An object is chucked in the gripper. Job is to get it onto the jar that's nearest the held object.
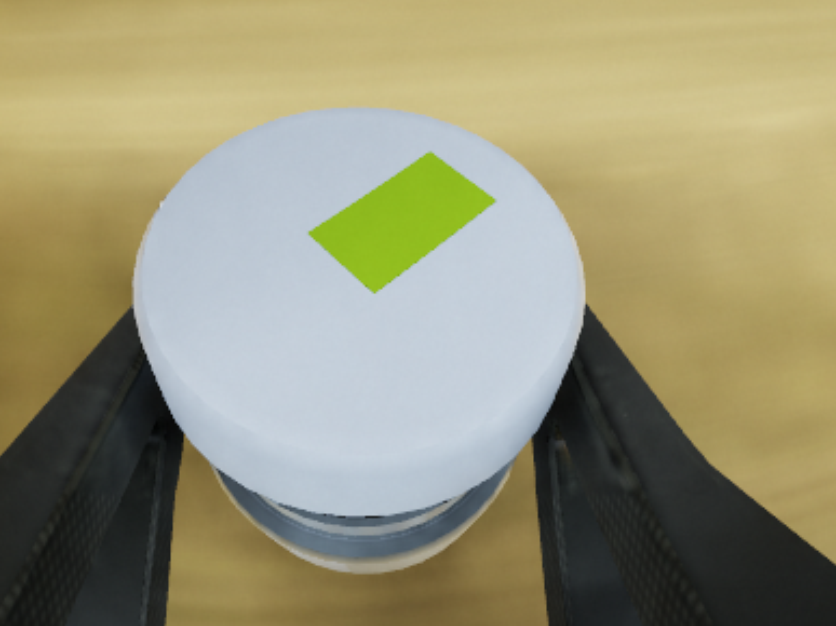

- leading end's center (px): (358, 326)
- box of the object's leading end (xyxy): [155, 177, 561, 519]
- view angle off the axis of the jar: 17°
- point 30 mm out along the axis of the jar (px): (353, 287)
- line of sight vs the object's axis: 32°
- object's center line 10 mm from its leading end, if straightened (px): (356, 293)
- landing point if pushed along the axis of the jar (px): (361, 371)

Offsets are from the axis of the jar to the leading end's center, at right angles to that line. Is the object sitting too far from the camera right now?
Yes

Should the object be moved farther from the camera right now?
No

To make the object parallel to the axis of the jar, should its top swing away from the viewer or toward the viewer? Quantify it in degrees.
toward, 11°
